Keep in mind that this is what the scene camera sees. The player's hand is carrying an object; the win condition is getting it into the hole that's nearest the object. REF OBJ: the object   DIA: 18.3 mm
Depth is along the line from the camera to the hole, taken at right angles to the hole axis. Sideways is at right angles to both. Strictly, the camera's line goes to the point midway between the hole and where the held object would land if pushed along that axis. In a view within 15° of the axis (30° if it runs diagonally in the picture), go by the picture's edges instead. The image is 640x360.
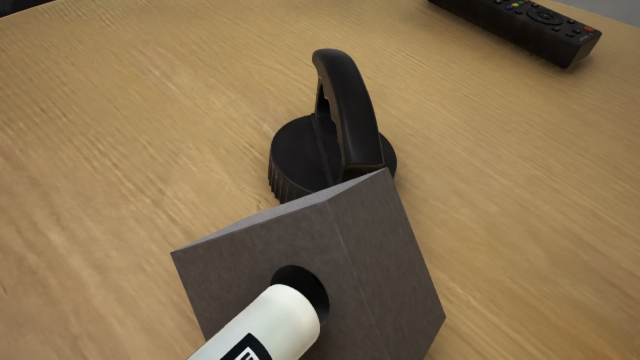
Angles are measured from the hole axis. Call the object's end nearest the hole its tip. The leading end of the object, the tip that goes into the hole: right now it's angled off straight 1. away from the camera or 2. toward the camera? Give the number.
2
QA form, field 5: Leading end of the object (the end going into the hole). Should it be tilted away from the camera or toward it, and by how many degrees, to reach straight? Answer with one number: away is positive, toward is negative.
9°
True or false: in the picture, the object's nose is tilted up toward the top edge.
True
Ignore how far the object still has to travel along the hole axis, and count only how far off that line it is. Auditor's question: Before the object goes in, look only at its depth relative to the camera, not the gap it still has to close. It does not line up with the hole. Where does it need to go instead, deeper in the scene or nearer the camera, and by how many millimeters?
Deeper in the scene, 1 mm
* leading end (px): (291, 314)
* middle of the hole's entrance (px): (298, 298)
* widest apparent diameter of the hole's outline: 71 px
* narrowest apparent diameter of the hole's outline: 52 px
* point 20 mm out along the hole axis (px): (254, 334)
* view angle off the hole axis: 42°
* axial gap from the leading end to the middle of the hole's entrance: 7 mm
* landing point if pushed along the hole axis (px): (305, 302)
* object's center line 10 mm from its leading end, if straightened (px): (269, 333)
